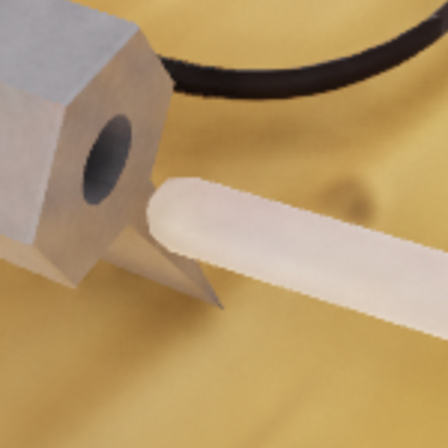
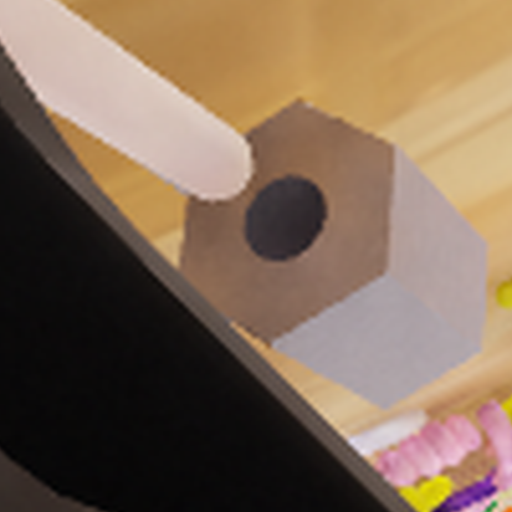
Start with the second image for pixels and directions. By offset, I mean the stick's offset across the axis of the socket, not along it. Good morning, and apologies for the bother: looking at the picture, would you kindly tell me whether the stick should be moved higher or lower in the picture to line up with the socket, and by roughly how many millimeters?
Lower, by 5.7 mm
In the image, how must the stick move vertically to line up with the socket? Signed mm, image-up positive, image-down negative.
-5.7 mm
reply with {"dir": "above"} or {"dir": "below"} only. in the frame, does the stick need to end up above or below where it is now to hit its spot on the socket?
{"dir": "below"}
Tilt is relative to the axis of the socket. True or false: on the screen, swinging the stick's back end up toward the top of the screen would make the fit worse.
False
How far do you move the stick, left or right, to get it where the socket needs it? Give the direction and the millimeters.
3.6 mm right
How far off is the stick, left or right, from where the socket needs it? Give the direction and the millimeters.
3.6 mm left
